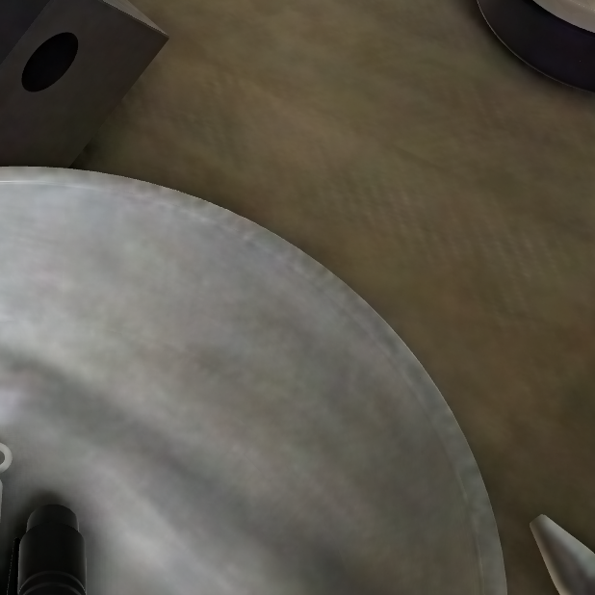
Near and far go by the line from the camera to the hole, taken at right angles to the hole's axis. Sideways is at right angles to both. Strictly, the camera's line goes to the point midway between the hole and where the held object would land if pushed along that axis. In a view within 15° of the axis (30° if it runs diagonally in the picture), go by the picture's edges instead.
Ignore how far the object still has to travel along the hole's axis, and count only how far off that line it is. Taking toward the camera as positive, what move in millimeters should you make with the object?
1.9 mm

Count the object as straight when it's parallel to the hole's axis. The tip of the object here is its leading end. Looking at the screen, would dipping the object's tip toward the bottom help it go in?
Yes

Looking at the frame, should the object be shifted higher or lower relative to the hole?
Higher

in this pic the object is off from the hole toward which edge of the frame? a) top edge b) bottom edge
b
